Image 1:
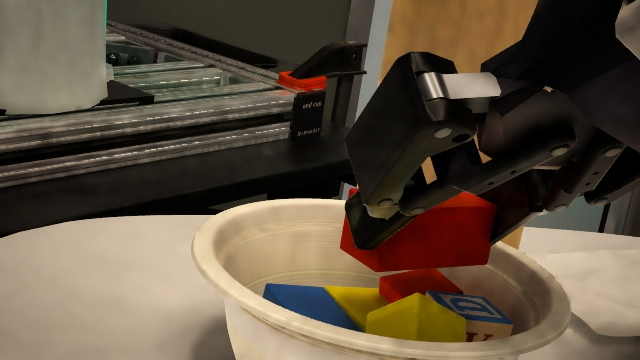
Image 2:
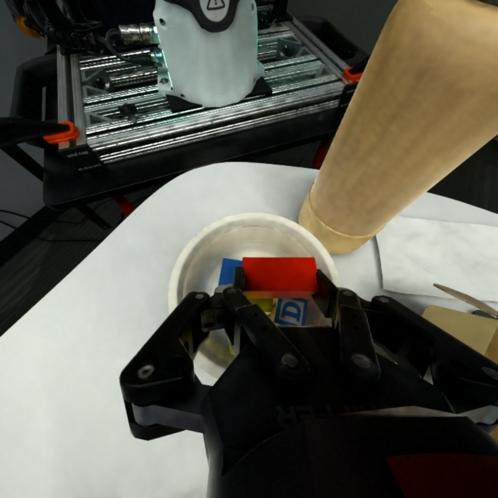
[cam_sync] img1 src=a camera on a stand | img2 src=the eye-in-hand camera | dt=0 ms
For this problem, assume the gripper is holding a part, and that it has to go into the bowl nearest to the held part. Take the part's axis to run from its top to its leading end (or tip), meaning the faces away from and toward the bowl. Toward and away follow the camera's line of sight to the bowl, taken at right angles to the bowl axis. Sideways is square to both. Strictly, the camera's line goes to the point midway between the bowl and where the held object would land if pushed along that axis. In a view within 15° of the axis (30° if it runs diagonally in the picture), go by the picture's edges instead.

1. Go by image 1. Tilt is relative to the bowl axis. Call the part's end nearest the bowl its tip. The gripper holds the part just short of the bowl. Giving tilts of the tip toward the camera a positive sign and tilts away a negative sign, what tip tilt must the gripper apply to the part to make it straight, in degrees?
-2°
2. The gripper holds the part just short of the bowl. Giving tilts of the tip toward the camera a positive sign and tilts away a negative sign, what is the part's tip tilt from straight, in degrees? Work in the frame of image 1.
+2°
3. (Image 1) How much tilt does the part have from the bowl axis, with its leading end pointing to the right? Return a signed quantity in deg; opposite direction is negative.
0
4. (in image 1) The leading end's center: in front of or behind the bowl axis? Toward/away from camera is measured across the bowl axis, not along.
Behind
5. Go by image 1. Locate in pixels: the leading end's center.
[414, 257]
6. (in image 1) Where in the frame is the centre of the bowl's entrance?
[382, 262]
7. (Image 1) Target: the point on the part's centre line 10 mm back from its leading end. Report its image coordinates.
[418, 234]
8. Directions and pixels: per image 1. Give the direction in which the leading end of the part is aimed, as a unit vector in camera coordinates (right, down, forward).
[-0.15, 0.95, 0.25]
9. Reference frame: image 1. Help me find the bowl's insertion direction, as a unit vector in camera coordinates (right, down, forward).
[-0.16, 0.94, 0.29]
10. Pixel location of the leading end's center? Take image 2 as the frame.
[275, 283]
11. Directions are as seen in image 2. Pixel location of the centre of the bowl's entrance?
[256, 284]
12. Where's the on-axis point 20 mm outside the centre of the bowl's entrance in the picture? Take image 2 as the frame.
[257, 278]
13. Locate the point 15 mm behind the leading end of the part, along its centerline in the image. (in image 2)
[277, 277]
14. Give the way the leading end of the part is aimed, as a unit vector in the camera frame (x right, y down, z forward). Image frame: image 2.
[-0.04, 0.44, 0.90]
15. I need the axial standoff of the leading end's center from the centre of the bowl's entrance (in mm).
1.0
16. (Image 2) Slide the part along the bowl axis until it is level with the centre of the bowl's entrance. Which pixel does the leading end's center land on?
[274, 283]
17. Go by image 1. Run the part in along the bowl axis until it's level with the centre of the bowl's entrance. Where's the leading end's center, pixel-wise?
[413, 259]
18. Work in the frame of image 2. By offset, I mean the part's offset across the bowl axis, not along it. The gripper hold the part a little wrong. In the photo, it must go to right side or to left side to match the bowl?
Left side
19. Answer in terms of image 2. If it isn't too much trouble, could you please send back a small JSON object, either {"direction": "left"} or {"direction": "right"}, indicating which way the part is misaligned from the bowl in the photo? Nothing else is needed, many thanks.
{"direction": "right"}
